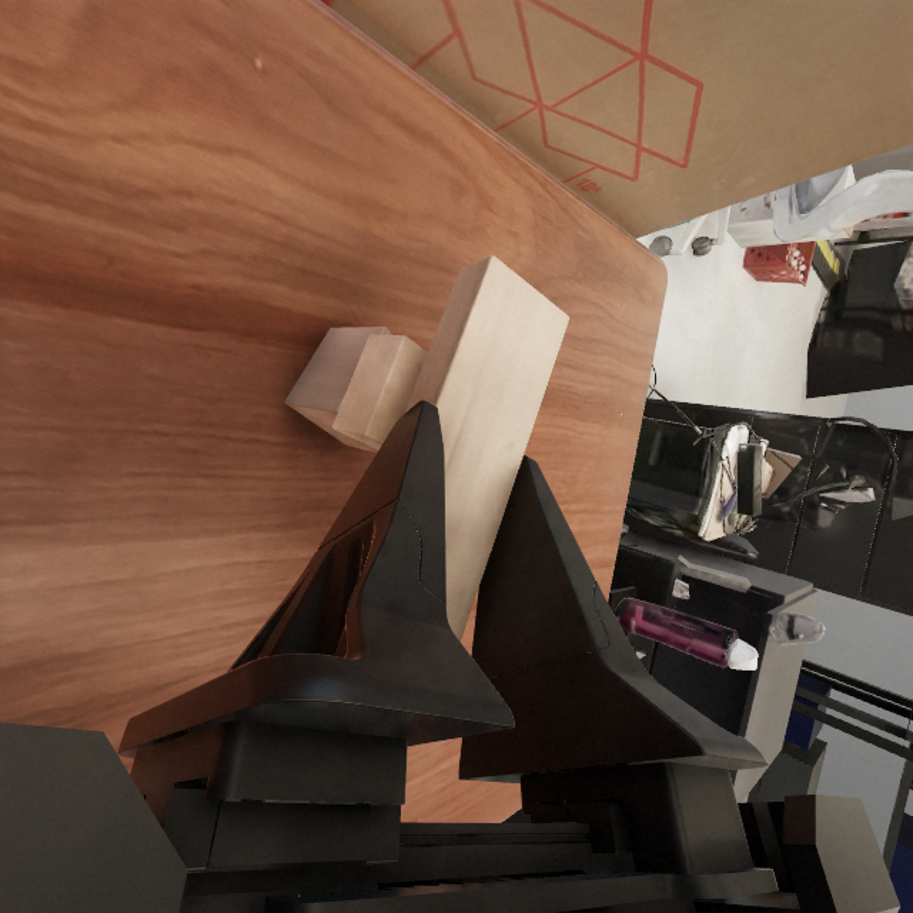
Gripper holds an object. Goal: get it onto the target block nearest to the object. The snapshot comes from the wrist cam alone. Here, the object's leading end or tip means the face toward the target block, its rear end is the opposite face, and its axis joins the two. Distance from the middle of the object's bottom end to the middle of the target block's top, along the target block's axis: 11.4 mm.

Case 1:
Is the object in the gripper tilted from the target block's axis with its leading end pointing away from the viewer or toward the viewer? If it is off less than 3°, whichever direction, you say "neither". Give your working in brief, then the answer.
Leading end at (443, 448)
10 mm back along its center line: (466, 450)
If it were straight, that would be at (471, 455)
The difference has a component of 5.9 px toward the viewer
At about 2.71 px/mm, that's 5.9 / 2.71 = 2.2 mm
Its rear end leans asin(2.2 / 10) = 13° that way, so its leading end points away from the viewer
Final answer: Away
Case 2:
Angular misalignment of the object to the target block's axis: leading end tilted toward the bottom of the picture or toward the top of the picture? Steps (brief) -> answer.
Leading end at (443, 448)
10 mm back along its center line: (466, 450)
If it were straight, that would be at (471, 455)
The difference has a component of 4.3 px toward the top of the picture
At about 4.07 px/mm, that's 4.3 / 4.07 = 1.1 mm
Its rear end leans asin(1.1 / 10) = 6° that way, so its leading end points toward the bottom of the picture
Final answer: Down
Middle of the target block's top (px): (422, 407)
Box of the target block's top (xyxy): [363, 332, 472, 473]
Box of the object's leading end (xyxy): [329, 268, 534, 629]
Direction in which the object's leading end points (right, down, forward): [-0.57, -0.05, 0.82]
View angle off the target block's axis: 43°
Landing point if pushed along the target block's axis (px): (414, 442)
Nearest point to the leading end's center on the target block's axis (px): (452, 412)
